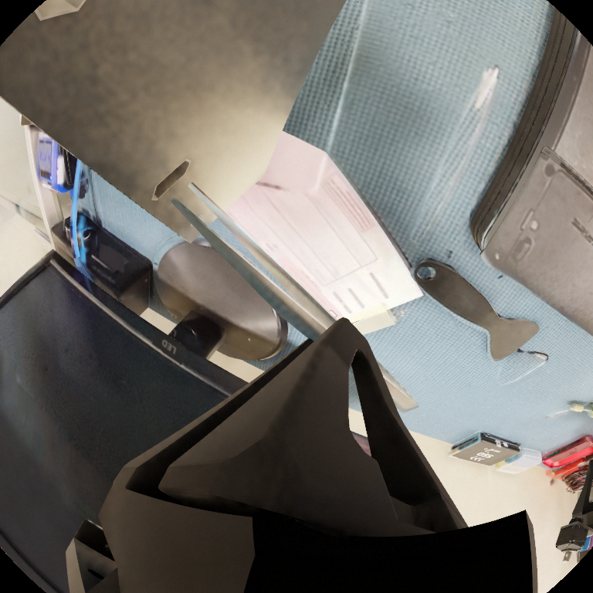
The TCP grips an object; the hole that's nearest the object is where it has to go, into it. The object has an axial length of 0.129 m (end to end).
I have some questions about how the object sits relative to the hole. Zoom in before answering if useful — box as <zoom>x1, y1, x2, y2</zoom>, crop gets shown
<zoom>150, 150, 290, 290</zoom>
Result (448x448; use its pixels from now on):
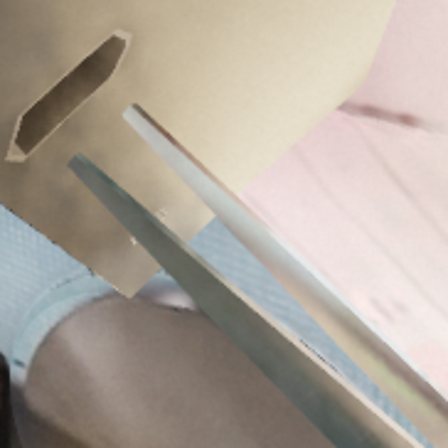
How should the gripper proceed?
Swing the object's back end 2° left and 3° towards the camera, pivoting on its leading end. Then slide it straight in.
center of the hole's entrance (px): (67, 96)
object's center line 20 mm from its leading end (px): (241, 267)
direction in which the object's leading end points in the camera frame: [-0.69, -0.66, -0.29]
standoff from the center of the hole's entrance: 5.3 mm
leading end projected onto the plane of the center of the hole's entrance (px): (66, 98)
